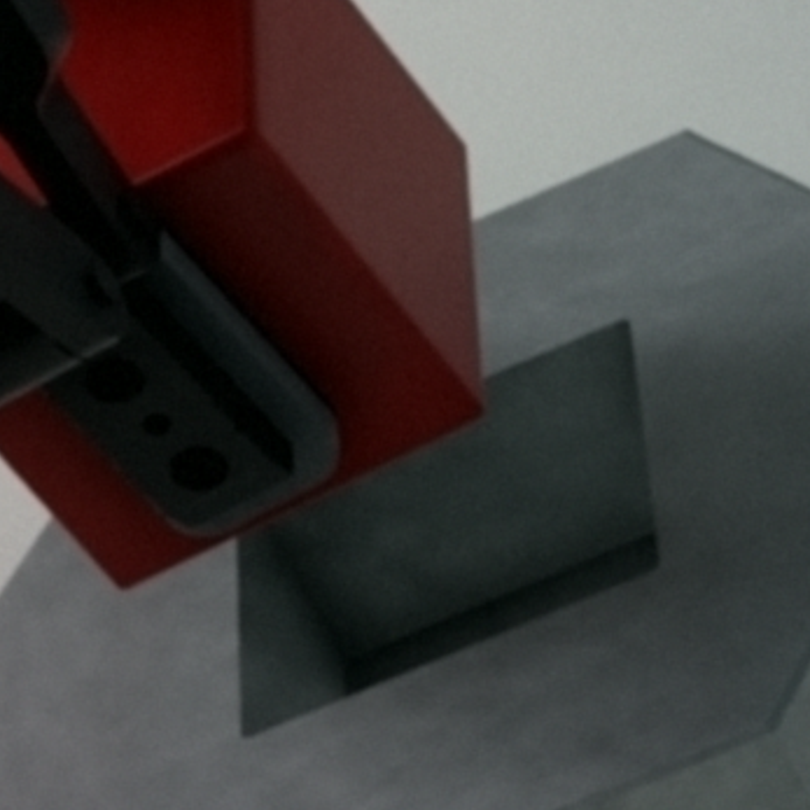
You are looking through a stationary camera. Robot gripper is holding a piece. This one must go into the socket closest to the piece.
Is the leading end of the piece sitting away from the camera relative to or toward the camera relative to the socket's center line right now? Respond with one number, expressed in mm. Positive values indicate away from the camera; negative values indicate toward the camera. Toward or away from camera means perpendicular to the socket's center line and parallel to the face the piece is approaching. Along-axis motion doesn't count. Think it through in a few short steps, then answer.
Leading end at (298, 368), socket at (439, 523)
Gap along the axis ≈ 20.1 mm
Pushed straight in, it lands at (373, 494)
Its miss has a component of 58.4 px away from the camera
Scale that way ≈ 4.38 px/mm
Offset = 58.4 / 4.38 = 13.3 mm
Final answer: 13.3

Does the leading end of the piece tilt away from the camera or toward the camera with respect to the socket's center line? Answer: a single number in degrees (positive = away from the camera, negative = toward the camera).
5

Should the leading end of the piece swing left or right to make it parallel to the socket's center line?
Left

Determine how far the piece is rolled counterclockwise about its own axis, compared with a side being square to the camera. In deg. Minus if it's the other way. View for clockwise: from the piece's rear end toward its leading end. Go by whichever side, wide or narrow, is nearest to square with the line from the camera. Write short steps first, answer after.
Across its leading end, its midline runs from (120, 455) to (480, 279)
Square to the camera, that would run from (135, 504) to (461, 232)
So it's rolled about 24° clockwise
Final answer: -24

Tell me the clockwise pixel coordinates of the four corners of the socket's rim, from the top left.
(235, 482), (629, 316), (660, 567), (240, 741)

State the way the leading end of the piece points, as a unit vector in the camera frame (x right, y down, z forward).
[0.50, 0.63, 0.59]

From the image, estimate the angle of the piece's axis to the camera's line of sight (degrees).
56 degrees
